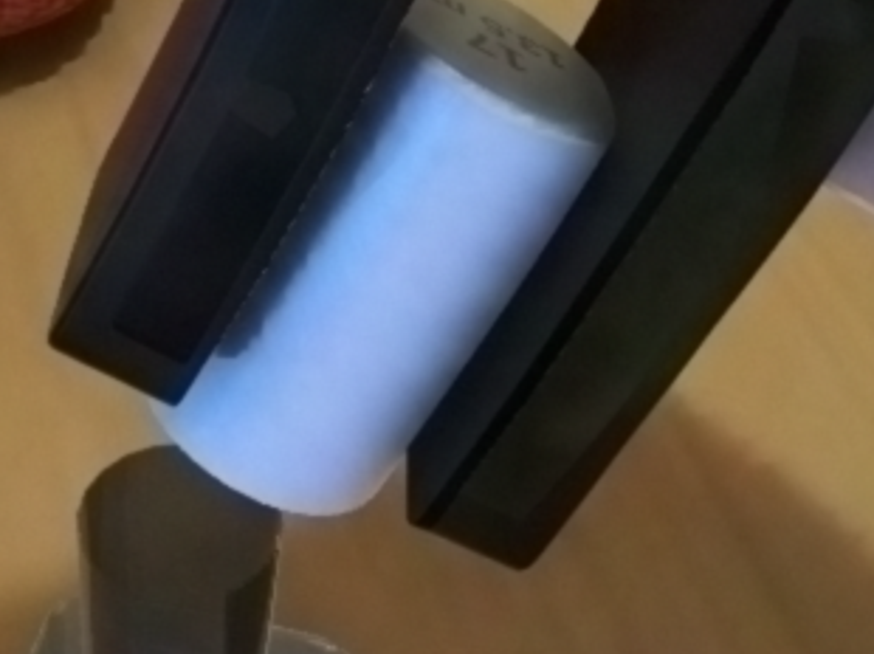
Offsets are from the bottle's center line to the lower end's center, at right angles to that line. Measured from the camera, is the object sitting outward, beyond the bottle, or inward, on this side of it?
Outward
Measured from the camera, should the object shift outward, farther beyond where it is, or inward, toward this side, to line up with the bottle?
Inward
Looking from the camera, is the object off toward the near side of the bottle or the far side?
Far side
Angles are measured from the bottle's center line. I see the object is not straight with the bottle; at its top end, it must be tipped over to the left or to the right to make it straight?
It must be tipped to the left.
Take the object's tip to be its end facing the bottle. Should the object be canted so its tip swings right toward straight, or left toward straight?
Right
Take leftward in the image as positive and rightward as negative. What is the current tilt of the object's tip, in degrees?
25°
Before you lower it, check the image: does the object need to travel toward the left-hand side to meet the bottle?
Yes
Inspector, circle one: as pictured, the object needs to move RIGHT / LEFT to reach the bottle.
Left
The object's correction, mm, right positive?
-4.9 mm
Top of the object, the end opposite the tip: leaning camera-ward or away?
Away
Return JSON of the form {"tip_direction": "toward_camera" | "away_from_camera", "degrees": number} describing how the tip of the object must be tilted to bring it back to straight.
{"tip_direction": "away_from_camera", "degrees": 8}
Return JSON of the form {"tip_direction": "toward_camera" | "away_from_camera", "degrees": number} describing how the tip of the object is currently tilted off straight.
{"tip_direction": "toward_camera", "degrees": 8}
